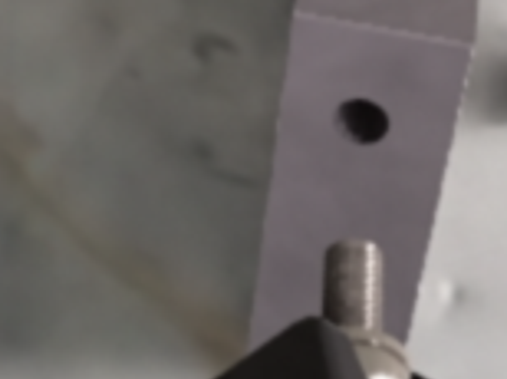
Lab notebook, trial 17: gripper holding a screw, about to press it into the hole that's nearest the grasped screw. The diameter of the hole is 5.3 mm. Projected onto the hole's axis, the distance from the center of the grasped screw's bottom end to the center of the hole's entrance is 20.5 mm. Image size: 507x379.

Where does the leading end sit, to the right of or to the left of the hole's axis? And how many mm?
Right, 1.3 mm
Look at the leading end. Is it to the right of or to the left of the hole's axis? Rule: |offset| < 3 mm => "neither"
neither
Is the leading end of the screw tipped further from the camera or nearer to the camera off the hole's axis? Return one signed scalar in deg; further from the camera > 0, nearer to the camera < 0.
-7
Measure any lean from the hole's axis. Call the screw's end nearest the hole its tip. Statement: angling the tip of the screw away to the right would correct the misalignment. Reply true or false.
true
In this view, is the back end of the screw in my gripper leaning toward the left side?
No
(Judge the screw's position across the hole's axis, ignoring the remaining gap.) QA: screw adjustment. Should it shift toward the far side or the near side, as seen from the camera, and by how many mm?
Far side, 3.3 mm
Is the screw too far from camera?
No
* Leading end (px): (353, 253)
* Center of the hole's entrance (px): (360, 121)
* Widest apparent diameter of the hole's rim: 57 px
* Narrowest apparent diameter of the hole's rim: 44 px
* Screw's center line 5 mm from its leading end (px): (352, 305)
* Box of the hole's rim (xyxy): [332, 98, 389, 144]
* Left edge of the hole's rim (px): (332, 116)
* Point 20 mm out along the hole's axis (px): (332, 275)
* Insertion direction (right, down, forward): [0.14, -0.53, 0.84]
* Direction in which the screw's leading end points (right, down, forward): [0.04, -0.63, 0.77]
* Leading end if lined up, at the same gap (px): (331, 279)
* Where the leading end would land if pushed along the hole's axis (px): (379, 96)
